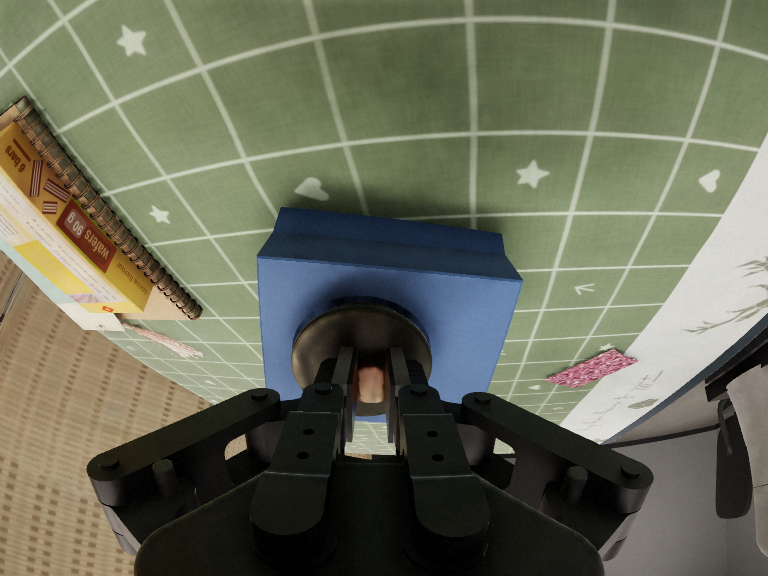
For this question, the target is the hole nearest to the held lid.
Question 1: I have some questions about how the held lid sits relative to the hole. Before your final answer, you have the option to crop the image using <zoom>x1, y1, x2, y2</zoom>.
<zoom>220, 230, 500, 510</zoom>
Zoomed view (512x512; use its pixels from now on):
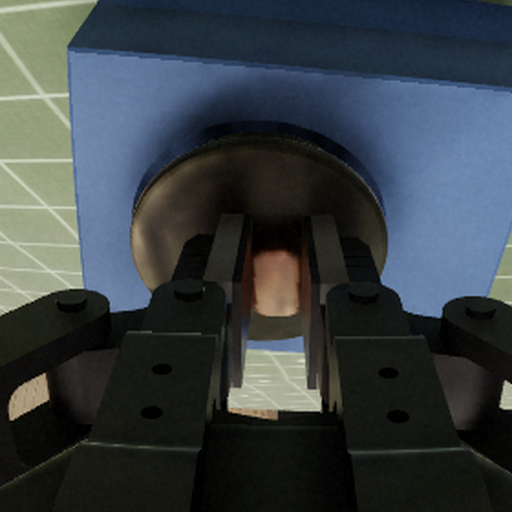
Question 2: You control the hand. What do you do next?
Shift the held lid 5 mm away from the camera. Then guide it straight in.
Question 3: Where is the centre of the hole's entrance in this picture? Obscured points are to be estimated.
(258, 231)
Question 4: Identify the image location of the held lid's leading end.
(260, 217)
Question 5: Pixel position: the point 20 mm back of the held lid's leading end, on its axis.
(257, 271)
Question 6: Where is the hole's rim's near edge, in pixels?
(264, 120)
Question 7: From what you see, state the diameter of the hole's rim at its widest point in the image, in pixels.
254 px
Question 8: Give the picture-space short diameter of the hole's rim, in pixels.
199 px
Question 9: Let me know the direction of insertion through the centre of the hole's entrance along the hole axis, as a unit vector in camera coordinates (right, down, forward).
[-0.01, -0.47, 0.88]
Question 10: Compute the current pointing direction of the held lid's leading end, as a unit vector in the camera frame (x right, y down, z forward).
[-0.02, -0.48, 0.88]
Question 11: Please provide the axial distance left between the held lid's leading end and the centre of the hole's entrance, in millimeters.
0 mm
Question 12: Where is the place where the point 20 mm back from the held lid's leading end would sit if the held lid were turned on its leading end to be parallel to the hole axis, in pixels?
(257, 271)
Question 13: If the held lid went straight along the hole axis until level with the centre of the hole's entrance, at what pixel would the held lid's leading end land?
(260, 216)
